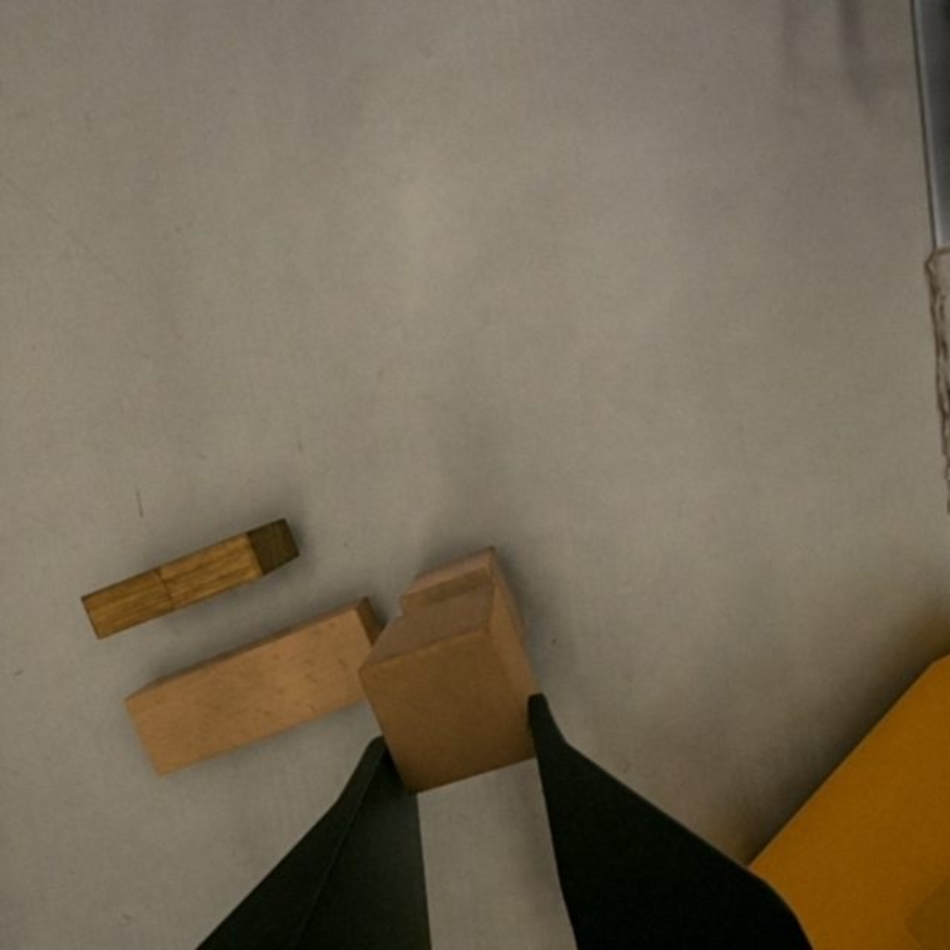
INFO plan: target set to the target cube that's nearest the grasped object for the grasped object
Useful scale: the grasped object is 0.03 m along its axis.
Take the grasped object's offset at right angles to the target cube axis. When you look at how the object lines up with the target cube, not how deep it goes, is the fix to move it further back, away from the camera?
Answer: Yes
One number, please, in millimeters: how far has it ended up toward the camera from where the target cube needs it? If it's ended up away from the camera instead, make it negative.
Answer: +2 mm
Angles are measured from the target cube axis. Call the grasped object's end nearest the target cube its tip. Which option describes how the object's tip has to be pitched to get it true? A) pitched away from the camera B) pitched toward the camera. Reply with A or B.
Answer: A
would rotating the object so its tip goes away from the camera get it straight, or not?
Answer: yes
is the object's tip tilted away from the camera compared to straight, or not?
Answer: no
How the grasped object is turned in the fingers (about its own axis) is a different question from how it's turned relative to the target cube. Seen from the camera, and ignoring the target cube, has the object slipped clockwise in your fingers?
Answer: No
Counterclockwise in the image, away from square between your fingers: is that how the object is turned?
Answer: Yes
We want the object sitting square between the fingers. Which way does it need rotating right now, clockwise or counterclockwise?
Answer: It needs rotating clockwise, by 3°.
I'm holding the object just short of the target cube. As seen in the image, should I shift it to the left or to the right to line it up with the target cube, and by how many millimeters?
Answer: To the left, 3 mm
